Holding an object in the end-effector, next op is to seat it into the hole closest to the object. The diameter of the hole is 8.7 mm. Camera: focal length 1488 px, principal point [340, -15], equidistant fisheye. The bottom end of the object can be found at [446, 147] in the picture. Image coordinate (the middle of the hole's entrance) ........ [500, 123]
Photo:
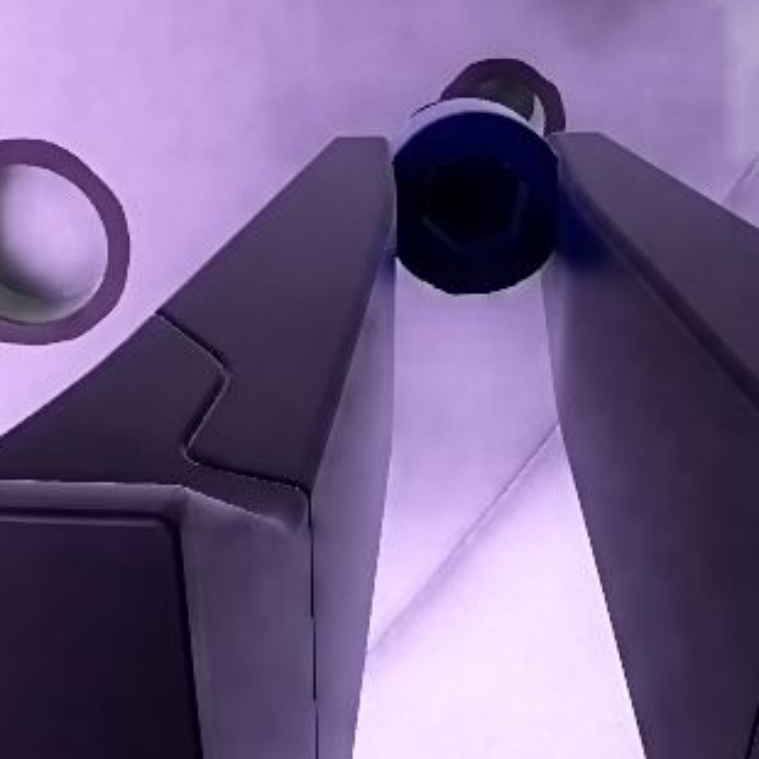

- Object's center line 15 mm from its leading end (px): [460, 174]
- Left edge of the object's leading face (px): [397, 147]
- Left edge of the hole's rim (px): [455, 123]
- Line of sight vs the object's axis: 9°
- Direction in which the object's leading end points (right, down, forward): [0.00, -0.03, 1.00]
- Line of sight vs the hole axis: 14°

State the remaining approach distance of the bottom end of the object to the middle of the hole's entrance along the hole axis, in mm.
Can't tell exactly when looking along the axis: about 6 to 22 mm. A side view would settle it.
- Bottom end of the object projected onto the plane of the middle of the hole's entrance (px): [437, 108]

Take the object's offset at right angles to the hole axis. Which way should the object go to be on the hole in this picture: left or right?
right

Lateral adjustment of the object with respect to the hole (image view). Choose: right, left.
Right

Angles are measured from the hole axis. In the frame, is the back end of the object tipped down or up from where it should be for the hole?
up

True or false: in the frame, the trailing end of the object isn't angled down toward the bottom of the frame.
True

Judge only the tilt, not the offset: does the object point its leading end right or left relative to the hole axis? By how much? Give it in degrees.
1° left

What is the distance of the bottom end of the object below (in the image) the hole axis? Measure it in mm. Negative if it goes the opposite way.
-1.5
